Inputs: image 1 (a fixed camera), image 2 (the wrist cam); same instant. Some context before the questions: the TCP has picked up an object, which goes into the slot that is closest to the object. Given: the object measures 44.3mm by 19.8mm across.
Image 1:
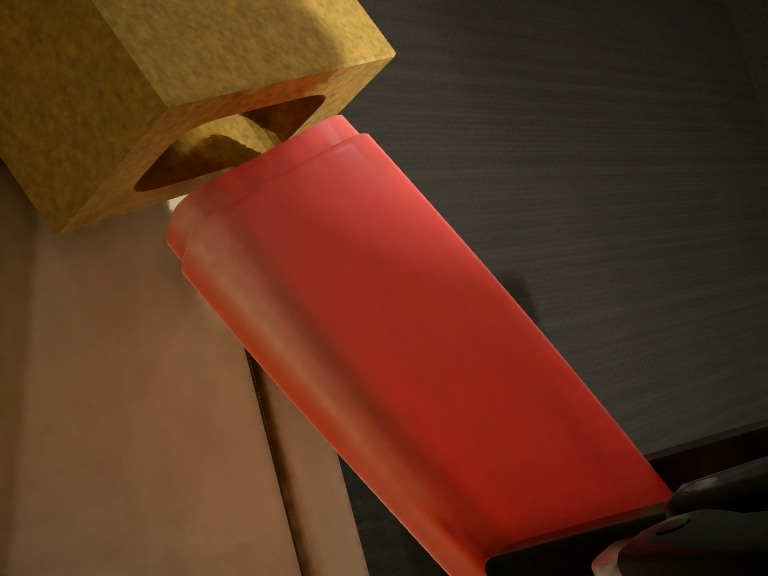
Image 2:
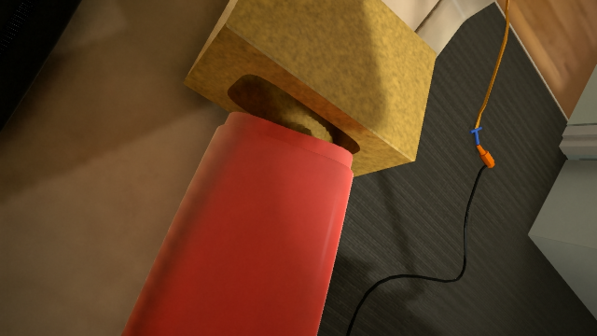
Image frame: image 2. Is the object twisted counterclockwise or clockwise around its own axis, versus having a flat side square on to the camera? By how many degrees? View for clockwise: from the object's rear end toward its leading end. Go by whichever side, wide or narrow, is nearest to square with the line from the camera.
1 degree counterclockwise
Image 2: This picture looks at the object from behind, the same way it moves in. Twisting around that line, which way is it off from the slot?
Counterclockwise.
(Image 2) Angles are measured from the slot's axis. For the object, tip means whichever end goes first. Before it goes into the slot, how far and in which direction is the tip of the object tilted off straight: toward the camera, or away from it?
9° away from the camera
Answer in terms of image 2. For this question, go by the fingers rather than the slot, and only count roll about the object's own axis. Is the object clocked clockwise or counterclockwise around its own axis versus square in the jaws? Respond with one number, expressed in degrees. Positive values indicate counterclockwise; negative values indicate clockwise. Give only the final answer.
19
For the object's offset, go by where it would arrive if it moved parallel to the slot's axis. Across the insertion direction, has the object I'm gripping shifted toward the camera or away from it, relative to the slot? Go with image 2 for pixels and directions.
It has shifted away from the camera.
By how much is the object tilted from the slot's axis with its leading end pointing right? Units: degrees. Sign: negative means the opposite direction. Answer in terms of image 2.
-1
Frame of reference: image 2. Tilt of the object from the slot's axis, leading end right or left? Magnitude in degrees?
1 degree left
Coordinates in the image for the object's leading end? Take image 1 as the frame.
(256, 177)
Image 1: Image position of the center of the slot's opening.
(234, 141)
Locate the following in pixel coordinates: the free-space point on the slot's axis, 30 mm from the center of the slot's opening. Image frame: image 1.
(324, 267)
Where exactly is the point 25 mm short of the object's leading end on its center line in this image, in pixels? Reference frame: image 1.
(338, 272)
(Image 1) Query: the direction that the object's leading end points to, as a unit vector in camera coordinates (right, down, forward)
[-0.64, -0.73, 0.24]
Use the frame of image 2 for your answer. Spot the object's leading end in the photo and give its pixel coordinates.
(288, 145)
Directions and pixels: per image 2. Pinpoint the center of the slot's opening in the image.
(295, 122)
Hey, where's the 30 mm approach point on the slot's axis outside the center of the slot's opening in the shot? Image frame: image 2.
(264, 204)
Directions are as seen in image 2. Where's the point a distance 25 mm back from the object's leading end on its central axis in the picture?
(264, 211)
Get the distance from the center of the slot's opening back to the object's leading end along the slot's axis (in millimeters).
7.7
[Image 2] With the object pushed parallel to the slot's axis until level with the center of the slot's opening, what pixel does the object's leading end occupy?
(295, 126)
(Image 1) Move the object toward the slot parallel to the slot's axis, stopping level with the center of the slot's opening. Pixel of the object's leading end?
(233, 146)
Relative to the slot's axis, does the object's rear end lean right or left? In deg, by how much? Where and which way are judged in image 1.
5 degrees right
